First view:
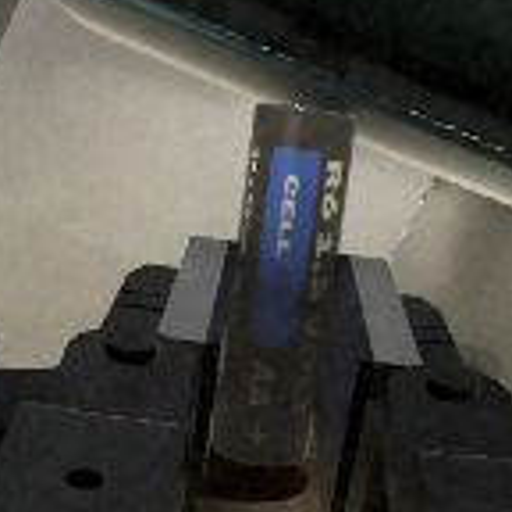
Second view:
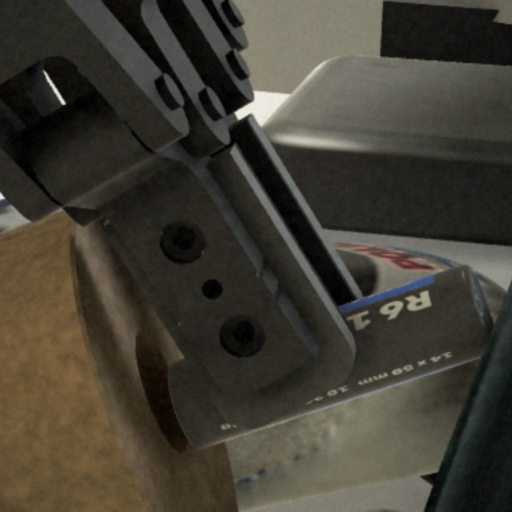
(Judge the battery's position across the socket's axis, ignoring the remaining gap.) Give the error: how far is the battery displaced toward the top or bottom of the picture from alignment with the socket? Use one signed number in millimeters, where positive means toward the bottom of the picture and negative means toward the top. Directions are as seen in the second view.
+3.2 mm
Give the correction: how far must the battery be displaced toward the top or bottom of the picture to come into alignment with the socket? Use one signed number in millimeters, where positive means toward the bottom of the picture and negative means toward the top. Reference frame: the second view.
-3.2 mm
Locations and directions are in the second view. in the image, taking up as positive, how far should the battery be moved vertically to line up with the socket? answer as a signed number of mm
+3.2 mm
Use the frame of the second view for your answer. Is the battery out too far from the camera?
No
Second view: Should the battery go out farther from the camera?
Yes
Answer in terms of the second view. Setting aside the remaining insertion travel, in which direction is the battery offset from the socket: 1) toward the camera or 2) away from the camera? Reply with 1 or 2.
1
